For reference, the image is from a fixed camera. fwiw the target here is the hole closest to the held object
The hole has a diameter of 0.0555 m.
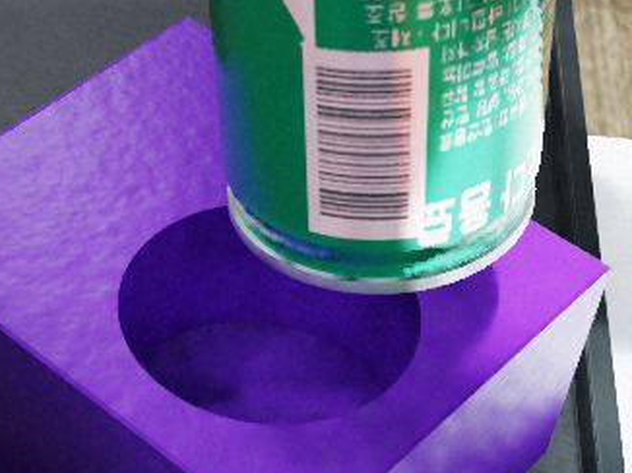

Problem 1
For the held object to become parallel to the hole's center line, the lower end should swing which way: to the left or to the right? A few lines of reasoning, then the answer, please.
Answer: Lower end at (378, 194)
30 mm back along its center line: (379, 45)
If it were straight, that would be at (405, 52)
The difference has a component of 26.4 px to the left
At about 6.42 px/mm, that's 26.4 / 6.42 = 4.1 mm
Its top leans asin(4.1 / 30) = 8° that way, so its lower end points to the right
So: Left

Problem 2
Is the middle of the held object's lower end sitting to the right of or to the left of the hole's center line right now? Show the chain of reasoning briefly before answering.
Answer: Lower end at (378, 194), hole at (269, 306)
Gap along the axis ≈ 26.4 mm
Pushed straight in, it lands at (358, 300)
Its miss has a component of 87.7 px to the right
Scale that way ≈ 5.49 px/mm
Offset = 87.7 / 5.49 = 16.0 mm
So: Right

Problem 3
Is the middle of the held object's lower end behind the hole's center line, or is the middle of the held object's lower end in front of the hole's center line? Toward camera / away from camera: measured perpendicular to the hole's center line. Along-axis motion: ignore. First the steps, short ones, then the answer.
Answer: Lower end at (378, 194), hole at (269, 306)
Gap along the axis ≈ 26.4 mm
Pushed straight in, it lands at (358, 300)
Its miss has a component of 19.4 px away from the viewer
Scale that way ≈ 3.93 px/mm
Offset = 19.4 / 3.93 = 4.9 mm
So: Behind

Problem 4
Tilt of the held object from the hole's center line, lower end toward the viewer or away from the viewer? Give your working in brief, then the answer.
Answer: Lower end at (378, 194)
30 mm back along its center line: (379, 45)
If it were straight, that would be at (405, 52)
The difference has a component of 6.0 px away from the viewer
At about 3.9 px/mm, that's 6.0 / 3.9 = 1.5 mm
Its top leans asin(1.5 / 30) = 3° that way, so its lower end points toward the viewer
So: Toward

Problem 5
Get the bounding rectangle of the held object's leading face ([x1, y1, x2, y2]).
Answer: [228, 105, 534, 296]

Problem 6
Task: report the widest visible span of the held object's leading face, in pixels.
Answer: 307

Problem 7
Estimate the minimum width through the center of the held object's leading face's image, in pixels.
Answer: 190

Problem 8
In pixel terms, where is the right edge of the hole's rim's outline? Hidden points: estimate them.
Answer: (420, 329)

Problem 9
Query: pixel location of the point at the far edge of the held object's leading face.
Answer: (390, 105)
